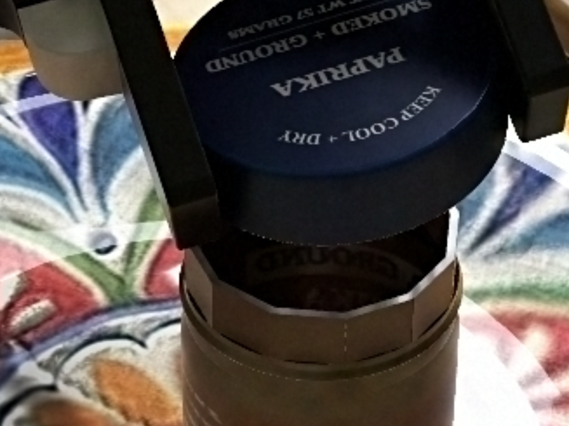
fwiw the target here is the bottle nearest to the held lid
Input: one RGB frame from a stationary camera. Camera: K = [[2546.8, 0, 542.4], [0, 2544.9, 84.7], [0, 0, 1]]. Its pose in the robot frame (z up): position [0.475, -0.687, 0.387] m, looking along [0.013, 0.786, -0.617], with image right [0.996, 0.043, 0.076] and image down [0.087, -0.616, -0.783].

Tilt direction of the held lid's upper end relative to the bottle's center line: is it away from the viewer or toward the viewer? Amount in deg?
3° toward
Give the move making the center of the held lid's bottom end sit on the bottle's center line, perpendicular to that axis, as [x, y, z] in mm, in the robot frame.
[-3.4, 6.8, 0.0]
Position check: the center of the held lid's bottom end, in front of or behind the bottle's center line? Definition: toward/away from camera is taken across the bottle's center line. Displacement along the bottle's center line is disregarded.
in front
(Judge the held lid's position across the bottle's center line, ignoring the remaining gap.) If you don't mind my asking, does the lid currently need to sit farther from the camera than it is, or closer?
farther
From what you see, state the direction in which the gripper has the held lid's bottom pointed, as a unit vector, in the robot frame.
[0.14, 0.06, -0.99]
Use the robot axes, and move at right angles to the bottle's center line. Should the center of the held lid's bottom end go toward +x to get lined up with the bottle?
no
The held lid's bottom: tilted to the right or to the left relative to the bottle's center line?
right
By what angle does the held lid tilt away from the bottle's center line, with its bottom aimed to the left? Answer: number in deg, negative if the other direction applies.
-8
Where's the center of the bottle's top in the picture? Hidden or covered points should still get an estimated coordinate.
(323, 224)
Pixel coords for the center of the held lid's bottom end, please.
(344, 128)
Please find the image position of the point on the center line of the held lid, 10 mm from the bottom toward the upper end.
(336, 80)
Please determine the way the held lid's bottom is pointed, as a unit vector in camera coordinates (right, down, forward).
[0.07, 0.75, 0.66]
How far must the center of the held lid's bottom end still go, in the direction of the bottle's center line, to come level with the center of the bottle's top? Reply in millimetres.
25.9 mm
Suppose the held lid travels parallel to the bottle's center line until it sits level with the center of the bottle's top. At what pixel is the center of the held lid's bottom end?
(339, 253)
